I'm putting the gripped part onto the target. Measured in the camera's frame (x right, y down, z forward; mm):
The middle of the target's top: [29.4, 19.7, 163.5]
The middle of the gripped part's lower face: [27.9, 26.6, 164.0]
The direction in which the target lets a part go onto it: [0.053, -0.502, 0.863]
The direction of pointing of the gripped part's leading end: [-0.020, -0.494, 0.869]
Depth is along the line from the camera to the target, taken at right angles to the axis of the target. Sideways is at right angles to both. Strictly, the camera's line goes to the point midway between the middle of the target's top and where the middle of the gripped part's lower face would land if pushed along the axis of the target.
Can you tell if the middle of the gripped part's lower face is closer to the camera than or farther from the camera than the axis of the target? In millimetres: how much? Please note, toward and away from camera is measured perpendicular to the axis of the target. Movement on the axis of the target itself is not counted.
Farther, 5.9 mm

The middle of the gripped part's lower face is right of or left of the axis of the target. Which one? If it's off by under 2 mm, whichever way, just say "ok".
Left

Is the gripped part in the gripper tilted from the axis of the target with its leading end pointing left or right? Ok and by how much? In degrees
Left, 4°
